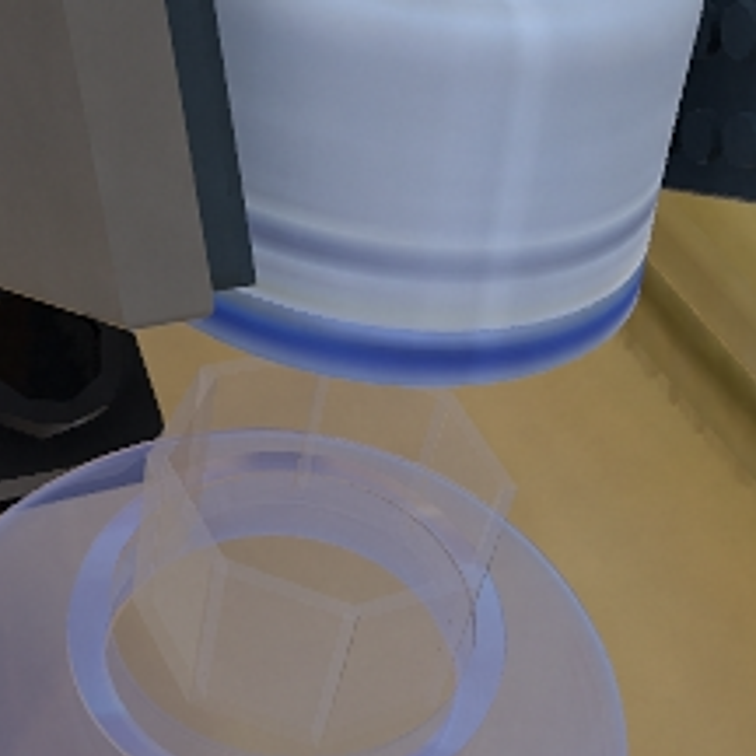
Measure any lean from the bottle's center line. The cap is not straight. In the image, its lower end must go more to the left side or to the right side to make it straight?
left

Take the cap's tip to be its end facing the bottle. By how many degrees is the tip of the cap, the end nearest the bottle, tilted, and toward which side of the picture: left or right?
6° to the right

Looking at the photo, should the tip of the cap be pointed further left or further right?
It should be pointed further left.

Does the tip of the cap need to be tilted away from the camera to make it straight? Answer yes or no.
yes

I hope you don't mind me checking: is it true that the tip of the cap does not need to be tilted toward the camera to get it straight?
Yes

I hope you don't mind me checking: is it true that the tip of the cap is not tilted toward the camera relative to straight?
No

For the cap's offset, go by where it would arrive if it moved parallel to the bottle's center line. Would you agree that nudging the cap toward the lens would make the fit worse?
Yes

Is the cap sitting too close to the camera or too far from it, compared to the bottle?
Too close

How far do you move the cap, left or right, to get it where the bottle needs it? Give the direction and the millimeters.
1.5 mm right

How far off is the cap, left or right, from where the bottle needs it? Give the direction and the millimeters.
1.5 mm left

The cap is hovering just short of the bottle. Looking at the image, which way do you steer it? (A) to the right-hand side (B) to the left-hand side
A
